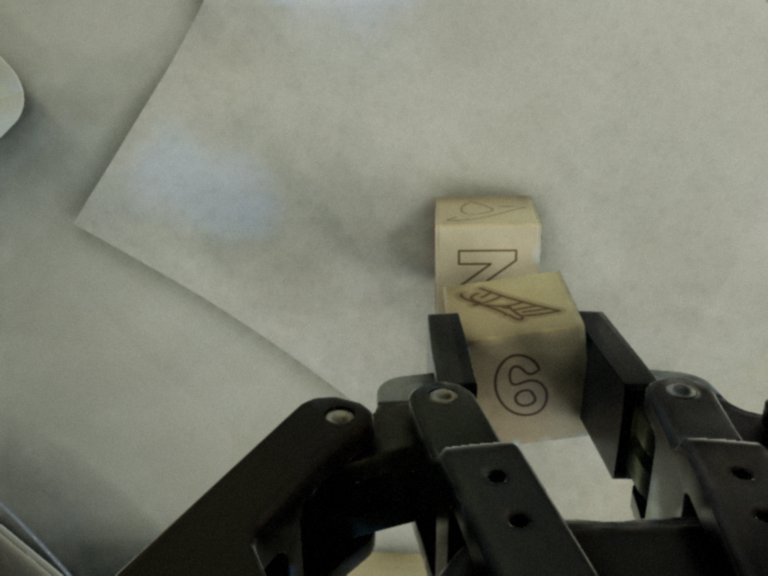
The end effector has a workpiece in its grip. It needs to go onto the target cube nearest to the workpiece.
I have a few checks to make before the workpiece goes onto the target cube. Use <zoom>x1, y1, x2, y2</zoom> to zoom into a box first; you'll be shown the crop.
<zoom>360, 160, 630, 430</zoom>
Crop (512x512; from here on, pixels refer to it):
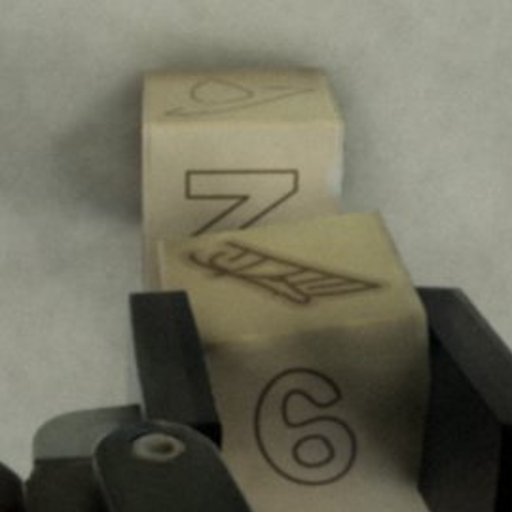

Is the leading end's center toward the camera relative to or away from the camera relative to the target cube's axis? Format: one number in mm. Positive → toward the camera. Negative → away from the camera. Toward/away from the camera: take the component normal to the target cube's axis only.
-8

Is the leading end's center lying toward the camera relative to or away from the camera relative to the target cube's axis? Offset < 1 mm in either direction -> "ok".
Away

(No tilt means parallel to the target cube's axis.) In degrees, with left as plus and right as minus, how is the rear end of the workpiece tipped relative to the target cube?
-2.0°

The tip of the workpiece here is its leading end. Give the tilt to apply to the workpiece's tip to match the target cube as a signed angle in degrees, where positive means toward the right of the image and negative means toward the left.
+2.0°

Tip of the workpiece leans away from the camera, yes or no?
No

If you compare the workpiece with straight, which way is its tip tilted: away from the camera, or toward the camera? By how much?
Toward the camera, 2.3 degrees

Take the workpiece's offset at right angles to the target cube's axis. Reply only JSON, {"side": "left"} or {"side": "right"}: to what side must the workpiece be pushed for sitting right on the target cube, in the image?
{"side": "left"}

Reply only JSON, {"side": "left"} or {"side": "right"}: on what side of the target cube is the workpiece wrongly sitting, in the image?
{"side": "right"}

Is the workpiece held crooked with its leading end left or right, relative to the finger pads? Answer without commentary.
Right

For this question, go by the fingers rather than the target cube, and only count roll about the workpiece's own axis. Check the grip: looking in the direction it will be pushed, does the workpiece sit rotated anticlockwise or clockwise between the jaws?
It sits rotated anticlockwise between the jaws.

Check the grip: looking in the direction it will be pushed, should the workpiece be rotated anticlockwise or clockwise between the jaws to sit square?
It should be rotated clockwise between the jaws.

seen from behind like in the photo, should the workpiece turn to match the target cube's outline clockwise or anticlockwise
clockwise

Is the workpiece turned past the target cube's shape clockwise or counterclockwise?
counterclockwise

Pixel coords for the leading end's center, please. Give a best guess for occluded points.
[277, 320]

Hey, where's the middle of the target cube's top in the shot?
[240, 215]

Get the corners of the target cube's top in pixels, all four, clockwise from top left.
[140, 122], [346, 120], [336, 305], [142, 304]

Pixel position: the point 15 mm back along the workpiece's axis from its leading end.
[291, 376]

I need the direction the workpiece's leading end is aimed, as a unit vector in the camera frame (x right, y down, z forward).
[0.04, -0.42, 0.91]

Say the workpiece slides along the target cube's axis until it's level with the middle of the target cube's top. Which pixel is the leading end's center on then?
[266, 260]
